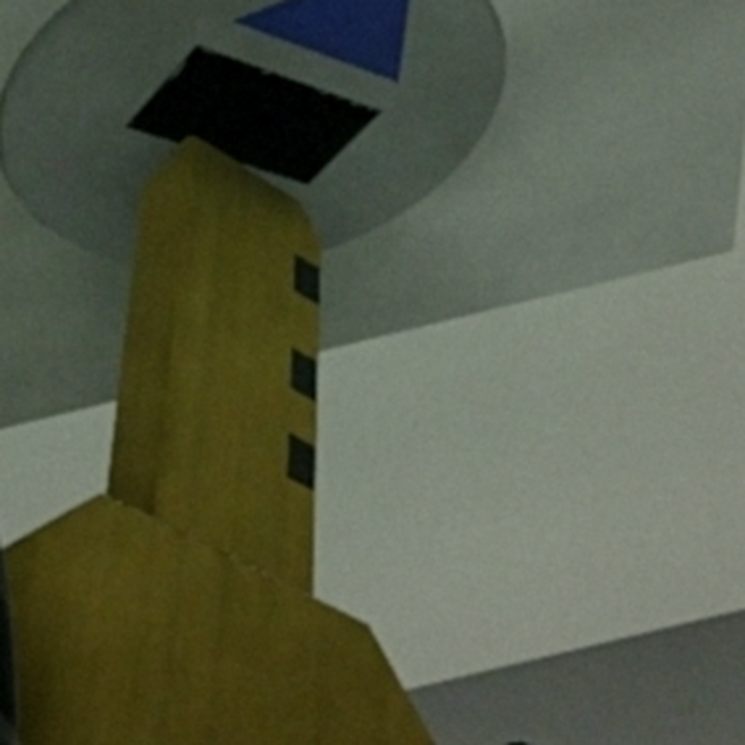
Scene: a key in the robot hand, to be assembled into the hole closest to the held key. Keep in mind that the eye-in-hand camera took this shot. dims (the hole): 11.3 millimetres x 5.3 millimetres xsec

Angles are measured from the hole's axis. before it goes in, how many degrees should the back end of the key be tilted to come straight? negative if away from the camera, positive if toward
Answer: -4°

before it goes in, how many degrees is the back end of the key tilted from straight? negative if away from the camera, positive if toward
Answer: +4°
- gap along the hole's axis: 4.4 mm
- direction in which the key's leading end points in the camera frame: [0.08, -0.71, 0.70]

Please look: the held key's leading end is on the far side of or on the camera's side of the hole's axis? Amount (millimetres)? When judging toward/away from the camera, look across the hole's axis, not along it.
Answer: camera's side, 0.9 mm

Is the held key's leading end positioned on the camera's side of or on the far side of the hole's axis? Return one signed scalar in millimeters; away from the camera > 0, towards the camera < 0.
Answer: -0.9

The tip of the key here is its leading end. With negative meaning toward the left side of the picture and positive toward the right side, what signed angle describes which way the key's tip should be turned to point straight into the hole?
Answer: -13°

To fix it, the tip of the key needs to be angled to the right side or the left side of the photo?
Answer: It needs to be angled to the left side.
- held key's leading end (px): (235, 174)

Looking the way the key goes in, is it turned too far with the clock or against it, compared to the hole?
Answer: With it

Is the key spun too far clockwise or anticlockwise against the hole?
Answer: clockwise
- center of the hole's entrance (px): (255, 118)
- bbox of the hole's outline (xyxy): [140, 55, 366, 175]
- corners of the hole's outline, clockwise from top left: (199, 55), (366, 114), (305, 175), (140, 122)
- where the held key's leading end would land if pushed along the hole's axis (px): (221, 115)
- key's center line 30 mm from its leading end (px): (198, 706)
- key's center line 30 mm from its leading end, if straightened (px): (359, 706)
